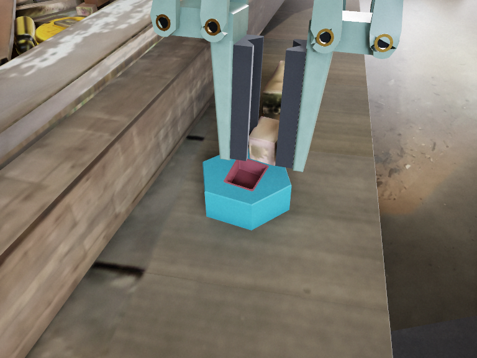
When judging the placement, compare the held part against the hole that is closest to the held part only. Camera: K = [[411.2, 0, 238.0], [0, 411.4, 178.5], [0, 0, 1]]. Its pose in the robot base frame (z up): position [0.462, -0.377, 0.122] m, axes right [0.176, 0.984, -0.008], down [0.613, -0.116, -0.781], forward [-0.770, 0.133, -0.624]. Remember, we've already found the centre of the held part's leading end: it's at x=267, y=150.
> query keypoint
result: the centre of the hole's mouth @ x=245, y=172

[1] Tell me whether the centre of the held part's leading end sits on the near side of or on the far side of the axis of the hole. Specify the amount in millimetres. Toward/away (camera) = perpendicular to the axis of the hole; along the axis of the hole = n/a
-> near side, 3.1 mm

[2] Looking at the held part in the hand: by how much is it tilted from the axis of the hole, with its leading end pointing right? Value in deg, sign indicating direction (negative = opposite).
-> 0.0

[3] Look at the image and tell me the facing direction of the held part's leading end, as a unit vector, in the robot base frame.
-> [-0.03, 0.01, -1.00]

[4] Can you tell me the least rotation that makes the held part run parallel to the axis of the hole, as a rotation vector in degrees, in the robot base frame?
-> [0, -2, 0]

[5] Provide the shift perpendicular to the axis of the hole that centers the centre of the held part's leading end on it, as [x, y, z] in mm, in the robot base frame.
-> [-5.5, -9.8, 0.0]

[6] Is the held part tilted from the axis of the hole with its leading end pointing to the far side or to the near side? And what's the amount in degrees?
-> far side, 1.6 deg

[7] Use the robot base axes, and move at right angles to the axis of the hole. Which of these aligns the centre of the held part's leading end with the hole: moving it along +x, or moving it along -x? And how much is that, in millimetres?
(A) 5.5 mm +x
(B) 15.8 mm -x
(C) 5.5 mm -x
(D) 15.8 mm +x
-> C

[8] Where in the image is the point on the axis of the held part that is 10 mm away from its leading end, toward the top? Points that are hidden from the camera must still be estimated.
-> x=268, y=133

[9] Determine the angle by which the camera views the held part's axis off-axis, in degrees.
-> 53.8 deg

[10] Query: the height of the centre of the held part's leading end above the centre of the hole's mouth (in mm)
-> 16.2 mm

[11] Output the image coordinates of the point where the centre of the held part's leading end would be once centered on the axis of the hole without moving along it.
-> x=245, y=146
